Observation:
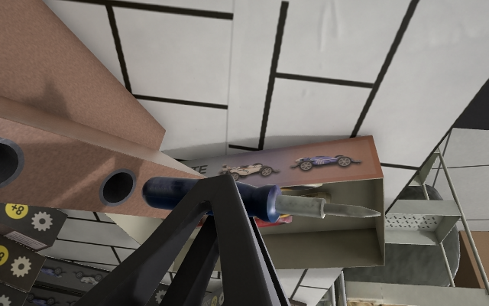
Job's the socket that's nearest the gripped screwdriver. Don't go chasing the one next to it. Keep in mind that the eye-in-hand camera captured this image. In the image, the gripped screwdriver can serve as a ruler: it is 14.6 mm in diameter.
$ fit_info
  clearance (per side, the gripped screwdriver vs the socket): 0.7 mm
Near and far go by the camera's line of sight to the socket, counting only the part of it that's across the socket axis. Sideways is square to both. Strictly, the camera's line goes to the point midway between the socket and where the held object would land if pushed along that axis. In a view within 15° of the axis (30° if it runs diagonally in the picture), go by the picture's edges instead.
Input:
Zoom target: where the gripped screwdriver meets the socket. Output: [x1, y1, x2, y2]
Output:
[80, 140, 200, 260]
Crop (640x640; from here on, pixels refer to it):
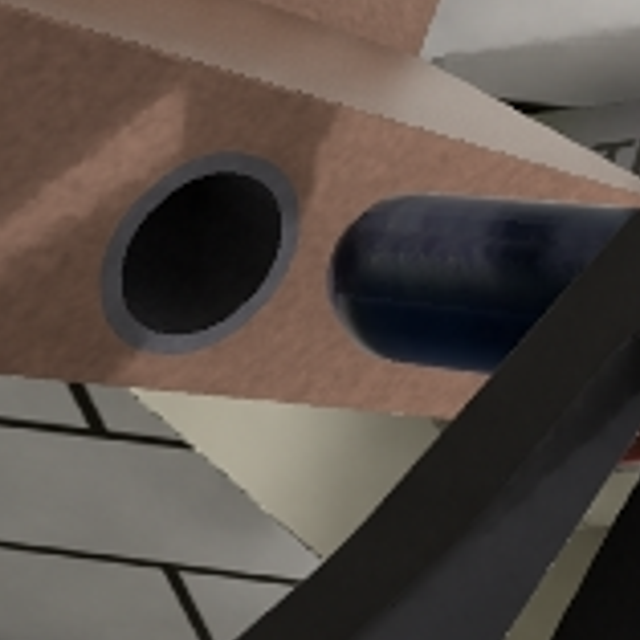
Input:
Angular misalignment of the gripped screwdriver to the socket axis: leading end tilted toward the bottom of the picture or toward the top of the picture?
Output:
Down
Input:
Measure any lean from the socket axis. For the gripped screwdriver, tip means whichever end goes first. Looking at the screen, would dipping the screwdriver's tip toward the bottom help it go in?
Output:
No
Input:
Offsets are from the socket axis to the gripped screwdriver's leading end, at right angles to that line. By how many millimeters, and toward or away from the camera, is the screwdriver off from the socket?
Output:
1.3 mm away from the camera.
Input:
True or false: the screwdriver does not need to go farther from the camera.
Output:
True
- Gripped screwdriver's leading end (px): (365, 273)
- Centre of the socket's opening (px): (204, 254)
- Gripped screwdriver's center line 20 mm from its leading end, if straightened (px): (518, 375)
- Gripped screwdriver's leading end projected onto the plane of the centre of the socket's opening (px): (259, 202)
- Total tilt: 20.4 degrees
